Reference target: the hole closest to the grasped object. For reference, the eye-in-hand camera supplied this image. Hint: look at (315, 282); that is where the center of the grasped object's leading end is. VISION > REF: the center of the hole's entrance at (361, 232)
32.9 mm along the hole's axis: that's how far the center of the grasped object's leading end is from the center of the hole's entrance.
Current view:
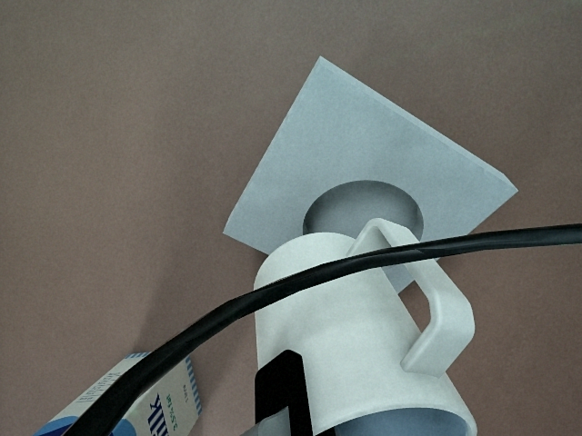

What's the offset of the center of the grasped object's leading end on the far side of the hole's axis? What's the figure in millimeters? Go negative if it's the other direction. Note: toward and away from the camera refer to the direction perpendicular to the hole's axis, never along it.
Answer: 13
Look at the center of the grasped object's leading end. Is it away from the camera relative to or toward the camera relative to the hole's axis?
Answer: Away
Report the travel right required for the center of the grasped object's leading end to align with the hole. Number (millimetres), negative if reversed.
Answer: 31
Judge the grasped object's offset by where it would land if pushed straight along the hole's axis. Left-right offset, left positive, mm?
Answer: 31 mm
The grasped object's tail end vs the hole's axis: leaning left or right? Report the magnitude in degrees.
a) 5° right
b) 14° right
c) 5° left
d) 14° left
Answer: b
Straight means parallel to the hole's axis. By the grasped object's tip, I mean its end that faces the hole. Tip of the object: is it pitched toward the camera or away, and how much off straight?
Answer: Away, 3°
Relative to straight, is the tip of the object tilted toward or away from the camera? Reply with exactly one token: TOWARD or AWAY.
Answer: AWAY
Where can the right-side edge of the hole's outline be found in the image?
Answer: (423, 229)
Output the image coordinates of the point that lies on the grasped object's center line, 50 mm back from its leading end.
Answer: (336, 348)
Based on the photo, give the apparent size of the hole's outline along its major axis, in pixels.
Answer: 121 px
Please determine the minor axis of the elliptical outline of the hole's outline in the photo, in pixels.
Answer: 94 px
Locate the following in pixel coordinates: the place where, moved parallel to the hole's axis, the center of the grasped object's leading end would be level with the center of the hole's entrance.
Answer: (317, 248)
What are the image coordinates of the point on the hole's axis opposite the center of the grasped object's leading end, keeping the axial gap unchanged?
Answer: (366, 265)
